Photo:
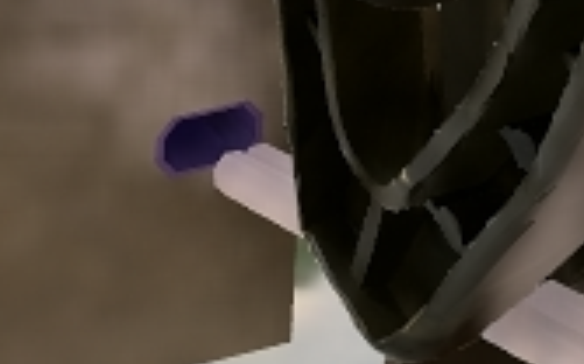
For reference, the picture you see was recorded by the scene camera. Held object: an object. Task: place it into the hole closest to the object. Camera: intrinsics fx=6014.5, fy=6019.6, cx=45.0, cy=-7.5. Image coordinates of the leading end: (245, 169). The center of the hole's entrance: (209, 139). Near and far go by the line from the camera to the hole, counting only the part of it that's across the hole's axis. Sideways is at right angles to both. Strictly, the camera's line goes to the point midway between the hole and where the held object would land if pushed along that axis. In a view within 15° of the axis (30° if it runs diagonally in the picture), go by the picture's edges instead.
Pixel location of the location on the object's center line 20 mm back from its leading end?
(402, 250)
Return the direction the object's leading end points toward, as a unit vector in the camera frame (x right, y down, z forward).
[-0.47, -0.23, 0.85]
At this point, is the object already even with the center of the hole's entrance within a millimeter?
yes
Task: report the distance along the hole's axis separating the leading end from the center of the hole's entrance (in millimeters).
0.8
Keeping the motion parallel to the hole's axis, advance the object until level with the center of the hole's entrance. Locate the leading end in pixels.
(239, 163)
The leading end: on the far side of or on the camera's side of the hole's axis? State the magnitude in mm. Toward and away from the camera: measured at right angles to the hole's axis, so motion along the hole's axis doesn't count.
3.4 mm to the far side
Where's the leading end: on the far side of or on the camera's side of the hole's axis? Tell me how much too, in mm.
3.4 mm to the far side
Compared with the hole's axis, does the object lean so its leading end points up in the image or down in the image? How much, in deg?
9.6° down
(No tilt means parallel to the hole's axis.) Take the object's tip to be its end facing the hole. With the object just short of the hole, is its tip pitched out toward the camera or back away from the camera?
Back away from the camera
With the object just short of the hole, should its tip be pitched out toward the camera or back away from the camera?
Out toward the camera
